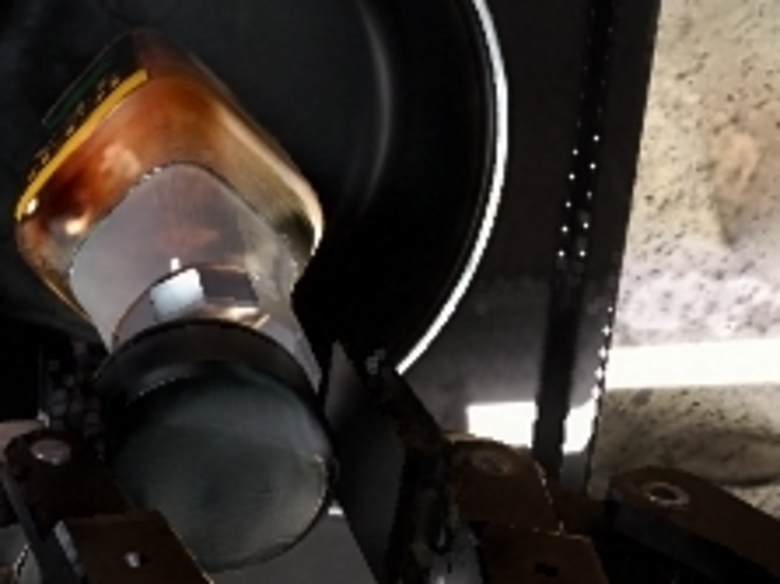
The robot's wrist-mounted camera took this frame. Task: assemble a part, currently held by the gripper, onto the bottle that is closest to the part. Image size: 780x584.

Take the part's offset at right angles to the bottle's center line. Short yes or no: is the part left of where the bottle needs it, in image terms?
Yes
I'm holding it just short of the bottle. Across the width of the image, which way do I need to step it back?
To the right.
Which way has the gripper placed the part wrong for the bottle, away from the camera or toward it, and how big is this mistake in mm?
Away from the camera, 1.6 mm.
